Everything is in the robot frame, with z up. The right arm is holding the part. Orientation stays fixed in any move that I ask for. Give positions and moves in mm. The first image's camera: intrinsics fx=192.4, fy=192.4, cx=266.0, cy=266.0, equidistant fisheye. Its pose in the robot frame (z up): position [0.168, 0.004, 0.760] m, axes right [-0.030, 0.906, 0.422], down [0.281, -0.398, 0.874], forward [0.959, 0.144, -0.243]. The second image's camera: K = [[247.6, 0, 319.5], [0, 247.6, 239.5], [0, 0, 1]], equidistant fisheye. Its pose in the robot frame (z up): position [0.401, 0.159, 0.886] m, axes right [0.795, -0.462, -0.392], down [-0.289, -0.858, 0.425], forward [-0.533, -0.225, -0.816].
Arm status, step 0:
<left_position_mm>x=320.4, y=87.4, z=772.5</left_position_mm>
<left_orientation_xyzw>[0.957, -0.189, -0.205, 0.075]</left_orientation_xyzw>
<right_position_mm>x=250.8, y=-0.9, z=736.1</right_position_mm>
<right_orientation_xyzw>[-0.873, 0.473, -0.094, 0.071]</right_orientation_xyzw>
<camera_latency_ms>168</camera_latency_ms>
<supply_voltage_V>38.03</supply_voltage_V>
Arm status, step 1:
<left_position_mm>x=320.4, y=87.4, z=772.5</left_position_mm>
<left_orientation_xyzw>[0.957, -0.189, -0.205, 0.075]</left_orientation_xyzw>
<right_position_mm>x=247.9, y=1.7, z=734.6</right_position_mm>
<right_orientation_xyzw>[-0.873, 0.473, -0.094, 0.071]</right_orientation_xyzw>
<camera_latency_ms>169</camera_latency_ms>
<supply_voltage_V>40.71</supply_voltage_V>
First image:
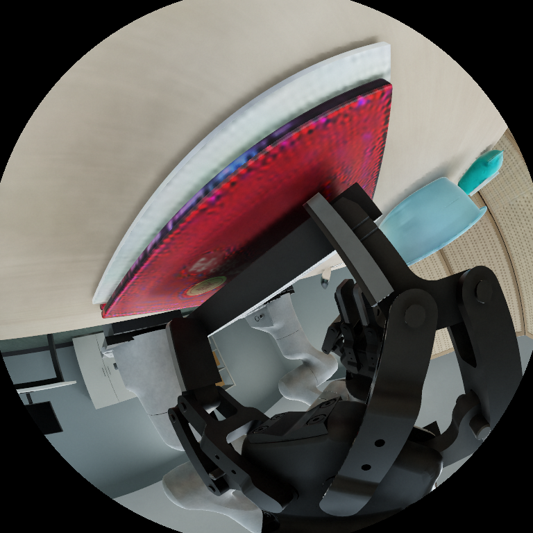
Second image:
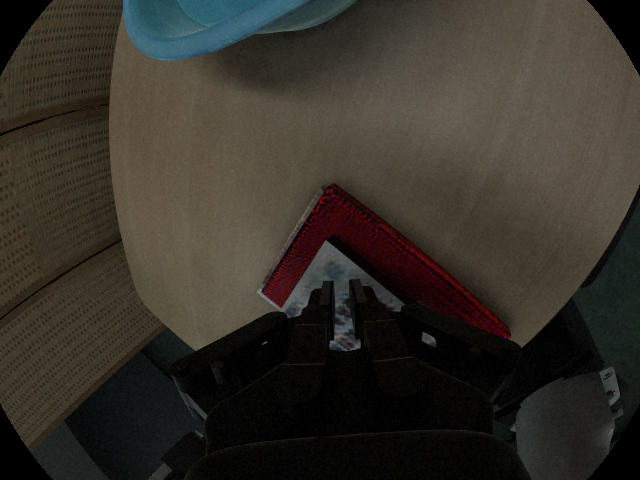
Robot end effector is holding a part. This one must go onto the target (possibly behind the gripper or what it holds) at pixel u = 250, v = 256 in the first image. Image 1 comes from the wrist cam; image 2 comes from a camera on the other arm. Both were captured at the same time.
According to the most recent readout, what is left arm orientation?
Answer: [0.957, -0.189, -0.205, 0.075]
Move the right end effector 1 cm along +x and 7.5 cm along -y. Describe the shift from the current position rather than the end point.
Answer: x=10.0, y=-75.0, z=0.0
